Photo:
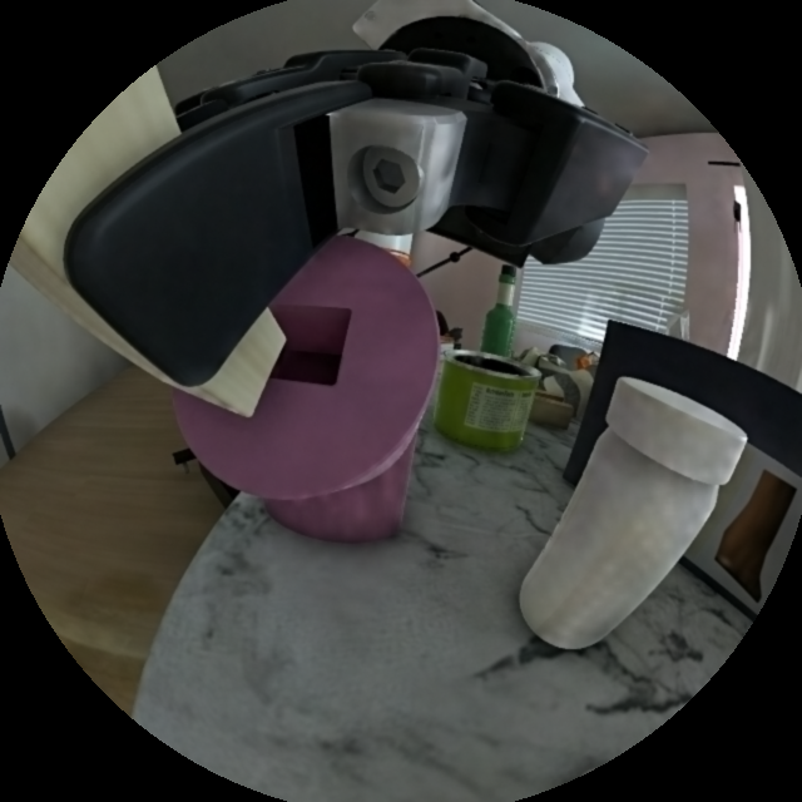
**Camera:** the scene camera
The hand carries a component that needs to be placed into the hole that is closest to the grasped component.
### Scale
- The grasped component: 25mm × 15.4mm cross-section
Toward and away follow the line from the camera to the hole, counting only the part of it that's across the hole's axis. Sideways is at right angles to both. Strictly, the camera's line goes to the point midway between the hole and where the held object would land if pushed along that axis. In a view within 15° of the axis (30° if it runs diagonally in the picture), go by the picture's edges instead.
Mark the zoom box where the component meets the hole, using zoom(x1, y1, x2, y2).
zoom(90, 280, 440, 630)
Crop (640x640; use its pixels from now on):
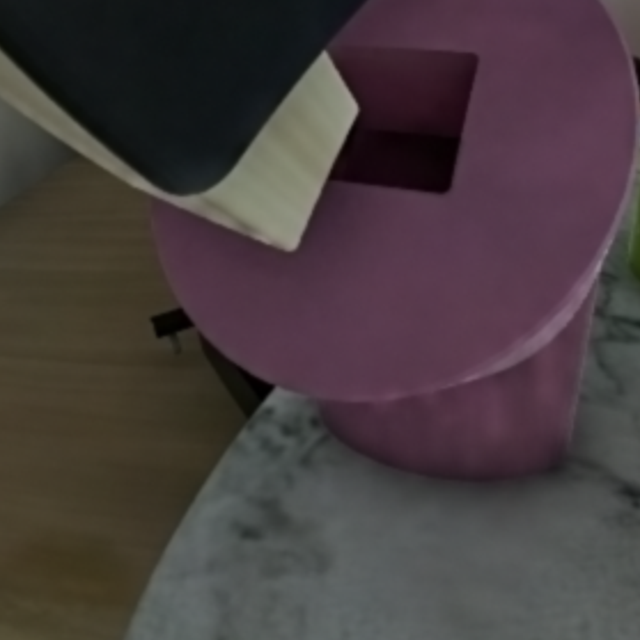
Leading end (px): (233, 148)
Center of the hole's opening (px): (357, 110)
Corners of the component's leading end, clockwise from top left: (192, 67), (363, 108), (297, 256), (130, 185)
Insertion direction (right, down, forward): [-0.02, 0.25, 0.97]
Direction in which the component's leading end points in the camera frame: [-0.04, 0.31, 0.95]
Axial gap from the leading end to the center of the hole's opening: 14 mm
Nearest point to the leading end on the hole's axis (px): (312, 50)
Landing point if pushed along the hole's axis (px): (294, 190)
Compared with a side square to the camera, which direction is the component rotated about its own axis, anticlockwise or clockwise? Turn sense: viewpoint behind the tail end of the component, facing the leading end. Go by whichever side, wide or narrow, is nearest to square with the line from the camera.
Anticlockwise
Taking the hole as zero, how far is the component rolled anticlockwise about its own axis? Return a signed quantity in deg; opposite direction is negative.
-9.2
